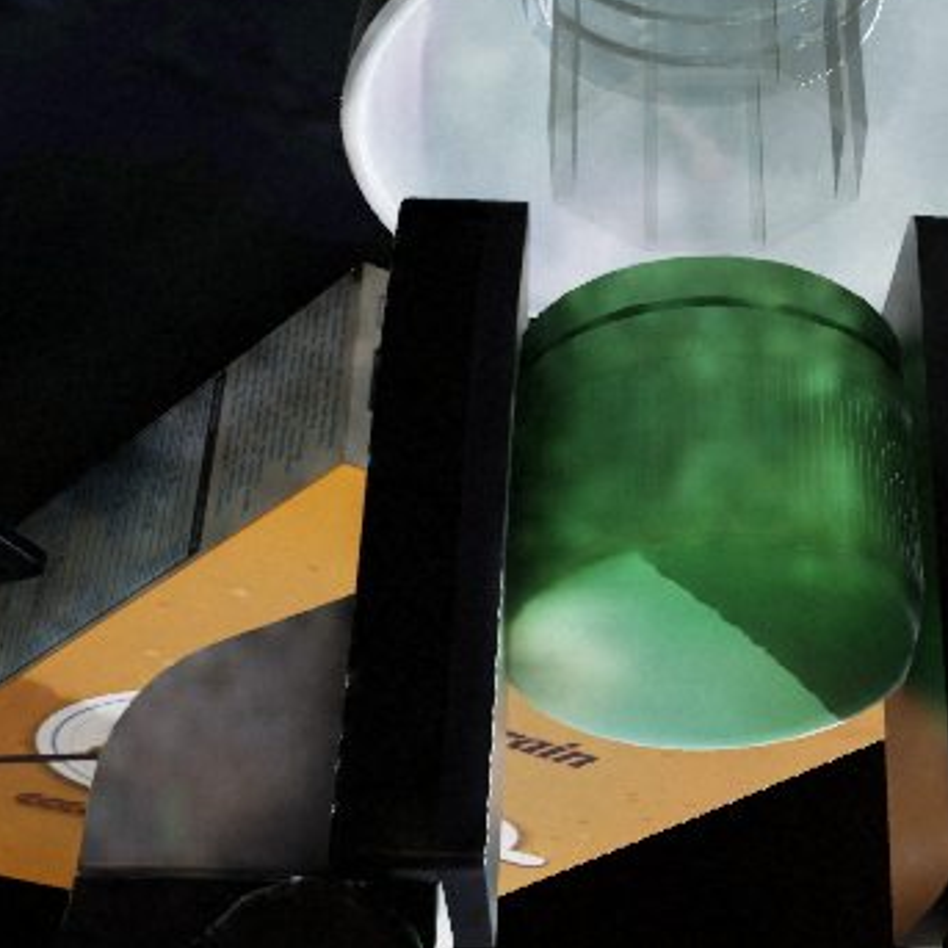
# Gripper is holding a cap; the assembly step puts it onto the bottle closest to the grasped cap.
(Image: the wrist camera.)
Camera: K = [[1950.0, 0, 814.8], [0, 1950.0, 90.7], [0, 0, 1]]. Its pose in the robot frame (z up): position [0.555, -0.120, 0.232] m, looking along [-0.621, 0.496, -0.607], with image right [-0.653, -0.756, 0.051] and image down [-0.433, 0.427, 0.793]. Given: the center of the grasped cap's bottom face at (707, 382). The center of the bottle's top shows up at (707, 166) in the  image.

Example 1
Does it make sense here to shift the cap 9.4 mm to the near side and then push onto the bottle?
Not yet. Tilt the cap's back end 8° to the far side, pivoting on its leading end. Then make that move, and slide it straight on.
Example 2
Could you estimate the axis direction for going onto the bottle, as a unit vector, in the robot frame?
[0.00, 0.00, -1.00]
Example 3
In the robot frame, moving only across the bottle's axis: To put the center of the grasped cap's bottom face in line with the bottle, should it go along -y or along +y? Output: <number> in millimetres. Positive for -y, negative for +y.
6.6
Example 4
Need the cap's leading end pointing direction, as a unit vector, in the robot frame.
[-0.10, 0.09, -0.99]
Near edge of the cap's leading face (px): (705, 252)
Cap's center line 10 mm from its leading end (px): (709, 520)
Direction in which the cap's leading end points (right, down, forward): [-0.05, -0.70, 0.71]
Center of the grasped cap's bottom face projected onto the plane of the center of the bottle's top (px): (705, 248)
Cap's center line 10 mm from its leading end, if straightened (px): (710, 531)
